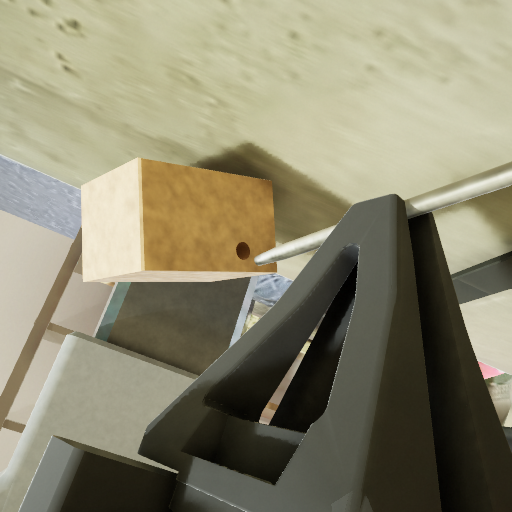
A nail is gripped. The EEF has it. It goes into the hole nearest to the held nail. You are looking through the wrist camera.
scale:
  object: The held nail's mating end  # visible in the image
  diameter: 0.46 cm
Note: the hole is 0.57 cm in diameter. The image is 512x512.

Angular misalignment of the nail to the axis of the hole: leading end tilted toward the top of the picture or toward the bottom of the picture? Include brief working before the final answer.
Leading end at (258, 260)
50 mm back along its center line: (386, 216)
If it were straight, that would be at (393, 238)
The difference has a component of 23.4 px toward the top of the picture
At about 4.05 px/mm, that's 23.4 / 4.05 = 5.8 mm
Its rear end leans asin(5.8 / 50) = 7° that way, so its leading end points toward the bottom of the picture
=> down
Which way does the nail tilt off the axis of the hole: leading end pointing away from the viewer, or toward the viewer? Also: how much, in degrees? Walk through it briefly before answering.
Leading end at (258, 260)
50 mm back along its center line: (386, 216)
If it were straight, that would be at (393, 238)
The difference has a component of 1.5 px toward the viewer
At about 2.27 px/mm, that's 1.5 / 2.27 = 0.7 mm
Its rear end leans asin(0.7 / 50) = 1° that way, so its leading end points away from the viewer
=> 1° away
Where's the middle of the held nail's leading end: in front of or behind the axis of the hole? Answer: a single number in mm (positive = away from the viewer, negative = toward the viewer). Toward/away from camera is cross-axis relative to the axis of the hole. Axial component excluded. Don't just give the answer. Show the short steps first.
Leading end at (258, 260), hole at (243, 250)
Gap along the axis ≈ 1.9 mm
Pushed straight in, it lands at (254, 261)
Its miss has a component of 9.1 px away from the viewer
Scale that way ≈ 2.35 px/mm
Offset = 9.1 / 2.35 = 3.9 mm
=> 3.9
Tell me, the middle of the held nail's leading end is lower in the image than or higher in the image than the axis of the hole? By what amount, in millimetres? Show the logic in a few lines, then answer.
Leading end at (258, 260), hole at (243, 250)
Gap along the axis ≈ 1.9 mm
Pushed straight in, it lands at (254, 261)
Its miss has a component of 12.2 px toward the bottom of the picture
Scale that way ≈ 3.15 px/mm
Offset = 12.2 / 3.15 = 3.9 mm
=> 3.9 mm lower
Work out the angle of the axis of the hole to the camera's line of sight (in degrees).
41
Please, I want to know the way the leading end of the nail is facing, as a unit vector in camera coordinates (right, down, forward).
[-0.63, 0.23, 0.74]
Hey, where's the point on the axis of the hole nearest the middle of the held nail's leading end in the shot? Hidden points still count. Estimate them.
(247, 250)
